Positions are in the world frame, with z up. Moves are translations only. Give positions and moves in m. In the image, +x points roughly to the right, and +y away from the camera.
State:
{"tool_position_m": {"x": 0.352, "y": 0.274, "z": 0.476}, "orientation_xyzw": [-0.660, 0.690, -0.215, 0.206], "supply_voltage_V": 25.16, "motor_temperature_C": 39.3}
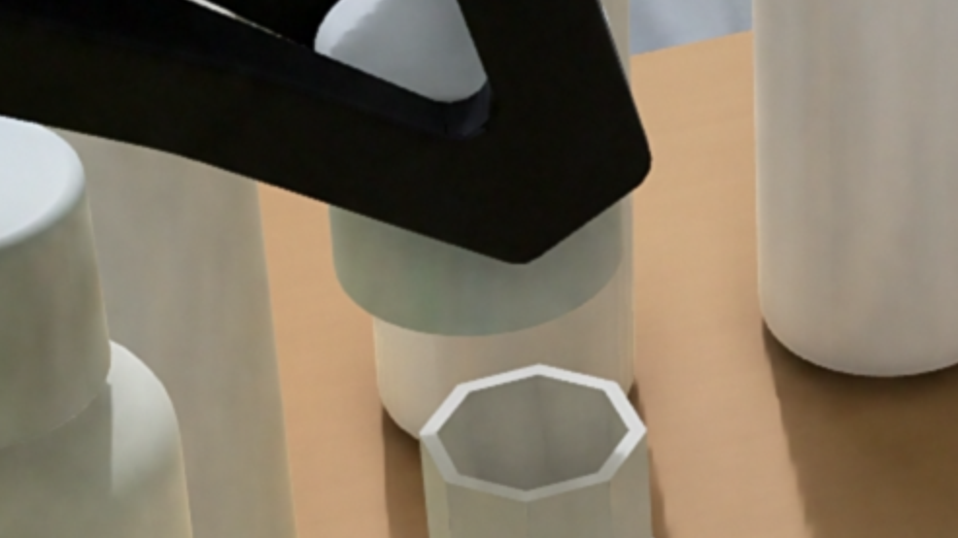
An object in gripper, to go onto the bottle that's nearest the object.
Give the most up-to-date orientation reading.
[-0.660, 0.690, -0.215, 0.206]
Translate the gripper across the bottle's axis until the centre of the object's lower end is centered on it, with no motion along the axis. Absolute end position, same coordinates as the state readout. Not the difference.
{"x": 0.355, "y": 0.271, "z": 0.476}
